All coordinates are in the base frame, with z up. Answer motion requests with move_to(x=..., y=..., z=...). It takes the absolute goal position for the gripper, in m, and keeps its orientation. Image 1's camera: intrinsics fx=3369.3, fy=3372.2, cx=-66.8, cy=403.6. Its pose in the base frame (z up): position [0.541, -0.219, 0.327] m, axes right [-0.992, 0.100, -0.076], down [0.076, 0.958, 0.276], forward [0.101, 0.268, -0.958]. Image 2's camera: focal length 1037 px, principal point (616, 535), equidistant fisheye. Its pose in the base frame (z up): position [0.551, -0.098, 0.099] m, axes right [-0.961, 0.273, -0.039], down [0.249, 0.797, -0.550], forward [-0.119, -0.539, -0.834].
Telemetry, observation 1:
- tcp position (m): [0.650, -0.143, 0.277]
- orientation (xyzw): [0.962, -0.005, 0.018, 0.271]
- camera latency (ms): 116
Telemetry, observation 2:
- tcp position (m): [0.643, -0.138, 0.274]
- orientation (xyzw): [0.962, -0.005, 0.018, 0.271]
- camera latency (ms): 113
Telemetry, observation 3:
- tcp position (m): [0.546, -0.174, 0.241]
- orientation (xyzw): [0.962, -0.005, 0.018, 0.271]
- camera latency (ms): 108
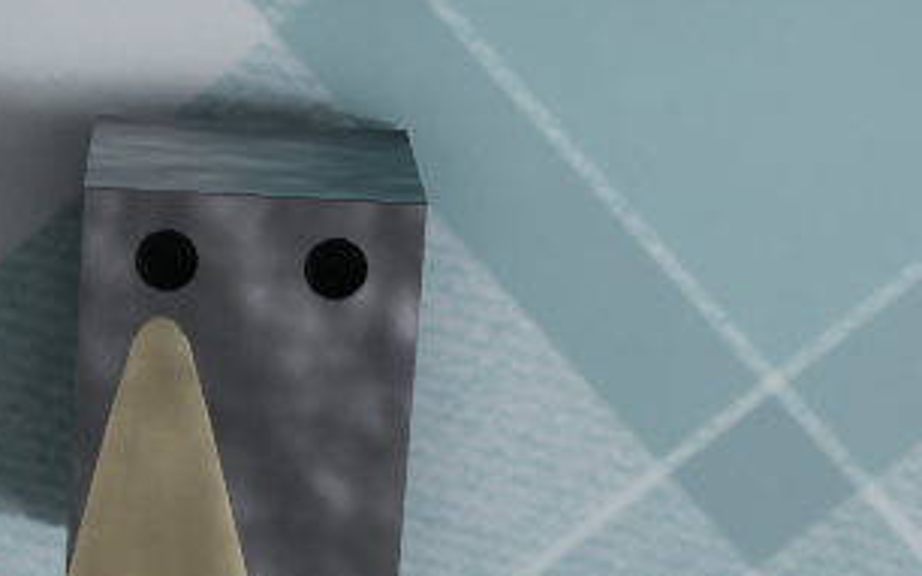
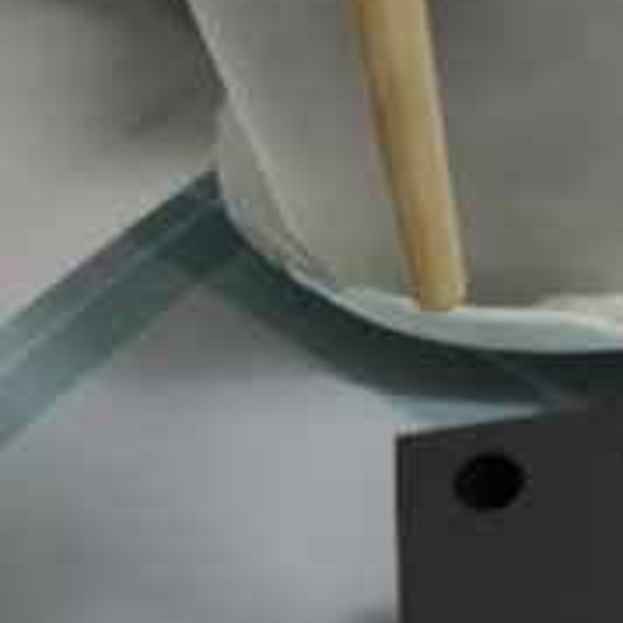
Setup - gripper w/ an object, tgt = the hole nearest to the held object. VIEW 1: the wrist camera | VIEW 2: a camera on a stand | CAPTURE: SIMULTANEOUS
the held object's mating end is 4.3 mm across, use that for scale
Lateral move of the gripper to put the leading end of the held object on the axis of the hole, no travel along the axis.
move_to(x=0.546, y=-0.176, z=0.241)
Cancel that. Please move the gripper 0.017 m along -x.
move_to(x=0.529, y=-0.174, z=0.241)
